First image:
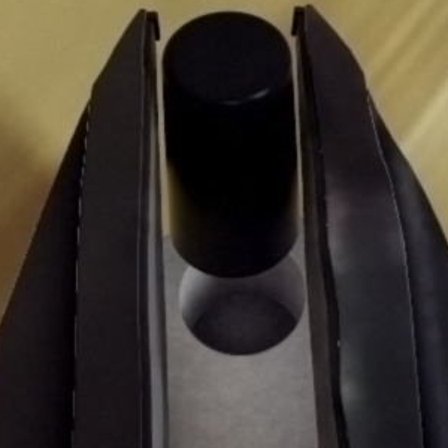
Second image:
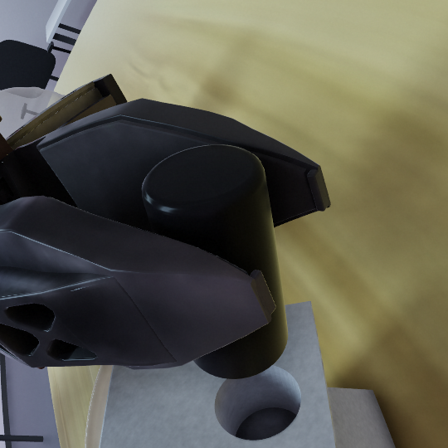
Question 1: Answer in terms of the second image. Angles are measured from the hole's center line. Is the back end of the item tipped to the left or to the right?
right
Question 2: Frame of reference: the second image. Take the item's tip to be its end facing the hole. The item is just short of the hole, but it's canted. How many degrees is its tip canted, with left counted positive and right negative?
+4°
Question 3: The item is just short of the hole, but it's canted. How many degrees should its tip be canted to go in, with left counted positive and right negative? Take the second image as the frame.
-4°
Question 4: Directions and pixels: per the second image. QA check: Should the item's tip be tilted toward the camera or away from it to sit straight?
The tip should be tilted 5° toward the camera.
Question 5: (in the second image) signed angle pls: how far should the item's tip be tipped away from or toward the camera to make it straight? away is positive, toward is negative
-5°
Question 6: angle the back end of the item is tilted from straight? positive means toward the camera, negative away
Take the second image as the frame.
+5°
